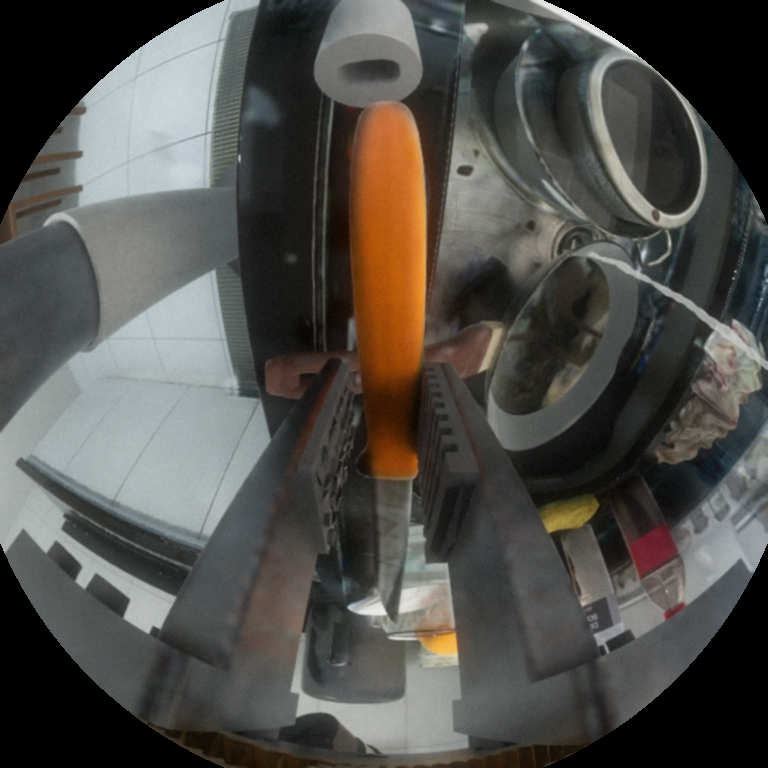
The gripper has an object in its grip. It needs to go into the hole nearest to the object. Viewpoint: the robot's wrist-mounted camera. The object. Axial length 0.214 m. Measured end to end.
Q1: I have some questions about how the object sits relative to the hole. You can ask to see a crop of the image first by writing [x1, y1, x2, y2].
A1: [270, 20, 570, 320]
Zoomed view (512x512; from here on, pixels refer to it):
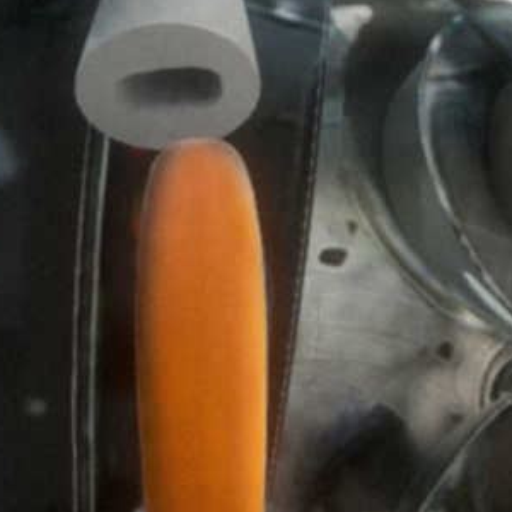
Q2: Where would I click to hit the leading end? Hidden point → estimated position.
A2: (197, 147)
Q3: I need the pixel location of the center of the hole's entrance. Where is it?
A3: (167, 91)
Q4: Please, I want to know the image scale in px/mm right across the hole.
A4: 6.2
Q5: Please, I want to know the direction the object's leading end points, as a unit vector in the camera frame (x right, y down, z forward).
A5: [-0.02, -0.94, -0.34]
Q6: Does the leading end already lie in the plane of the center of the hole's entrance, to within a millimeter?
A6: No
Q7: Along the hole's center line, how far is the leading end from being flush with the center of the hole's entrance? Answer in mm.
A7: 17.5 mm
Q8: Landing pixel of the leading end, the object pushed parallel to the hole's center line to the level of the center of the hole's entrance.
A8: (196, 91)
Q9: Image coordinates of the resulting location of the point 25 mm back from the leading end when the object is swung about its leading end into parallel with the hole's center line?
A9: (200, 266)
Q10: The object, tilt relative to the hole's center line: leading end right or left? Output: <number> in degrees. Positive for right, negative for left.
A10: -1.1
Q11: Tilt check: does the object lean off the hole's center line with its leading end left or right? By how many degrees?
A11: 1.1 deg left
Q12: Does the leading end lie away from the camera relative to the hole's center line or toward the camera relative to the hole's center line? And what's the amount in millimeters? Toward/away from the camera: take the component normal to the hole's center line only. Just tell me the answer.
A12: 0.1 mm away
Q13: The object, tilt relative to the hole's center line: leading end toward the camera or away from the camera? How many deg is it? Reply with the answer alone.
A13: 16.3 deg toward
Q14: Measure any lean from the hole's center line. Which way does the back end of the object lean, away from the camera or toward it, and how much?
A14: Away from the camera, 16.3 degrees.
